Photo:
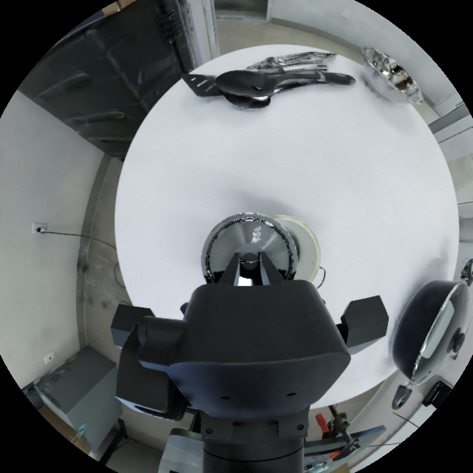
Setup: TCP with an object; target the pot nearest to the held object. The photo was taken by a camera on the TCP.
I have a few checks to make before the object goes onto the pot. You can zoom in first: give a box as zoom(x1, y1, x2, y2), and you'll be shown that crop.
zoom(70, 60, 360, 350)
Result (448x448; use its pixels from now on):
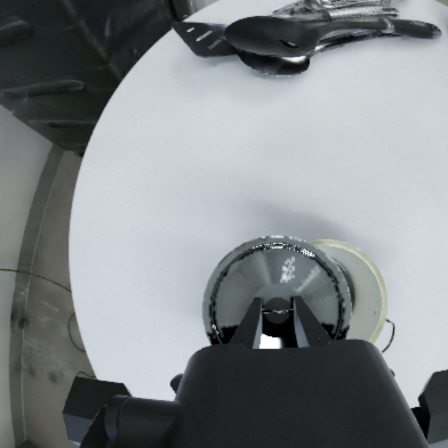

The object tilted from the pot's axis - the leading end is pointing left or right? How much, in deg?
1.7 degrees right

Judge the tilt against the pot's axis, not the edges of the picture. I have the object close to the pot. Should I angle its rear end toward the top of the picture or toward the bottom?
Bottom
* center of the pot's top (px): (326,307)
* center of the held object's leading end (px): (277,310)
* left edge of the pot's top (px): (258,307)
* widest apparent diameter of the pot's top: 133 px
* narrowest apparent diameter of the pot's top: 127 px
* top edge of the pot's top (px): (326,238)
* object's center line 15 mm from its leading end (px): (277,311)
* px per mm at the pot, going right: 1.3
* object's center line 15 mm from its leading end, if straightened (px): (278,313)
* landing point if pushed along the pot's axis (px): (276,307)
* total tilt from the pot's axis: 5.7 degrees
